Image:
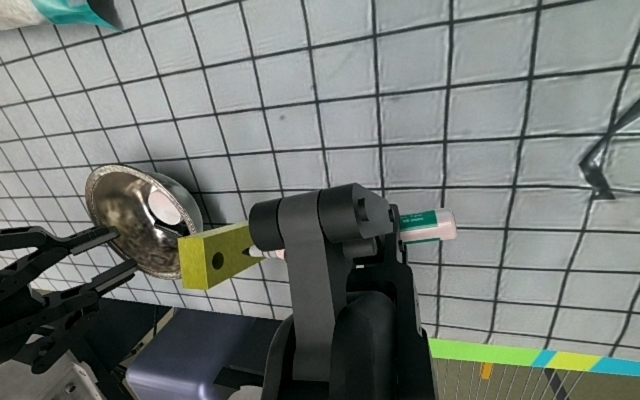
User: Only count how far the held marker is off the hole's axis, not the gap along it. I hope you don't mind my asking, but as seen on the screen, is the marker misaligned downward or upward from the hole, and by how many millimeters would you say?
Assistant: Upward, 6.0 mm
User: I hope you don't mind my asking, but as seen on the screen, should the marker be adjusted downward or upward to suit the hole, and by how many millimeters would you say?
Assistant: Downward, 6.0 mm
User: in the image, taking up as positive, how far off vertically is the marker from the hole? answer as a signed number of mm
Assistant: +6.0 mm
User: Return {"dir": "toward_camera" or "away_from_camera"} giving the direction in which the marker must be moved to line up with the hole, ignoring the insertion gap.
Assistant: {"dir": "away_from_camera"}
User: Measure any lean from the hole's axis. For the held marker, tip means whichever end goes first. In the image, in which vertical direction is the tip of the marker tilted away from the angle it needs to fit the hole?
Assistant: Down
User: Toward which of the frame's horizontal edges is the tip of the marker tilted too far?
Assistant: Toward the bottom edge
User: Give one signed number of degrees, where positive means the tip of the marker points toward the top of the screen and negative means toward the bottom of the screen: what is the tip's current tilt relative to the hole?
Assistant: -7
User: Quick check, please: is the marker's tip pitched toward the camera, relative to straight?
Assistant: No
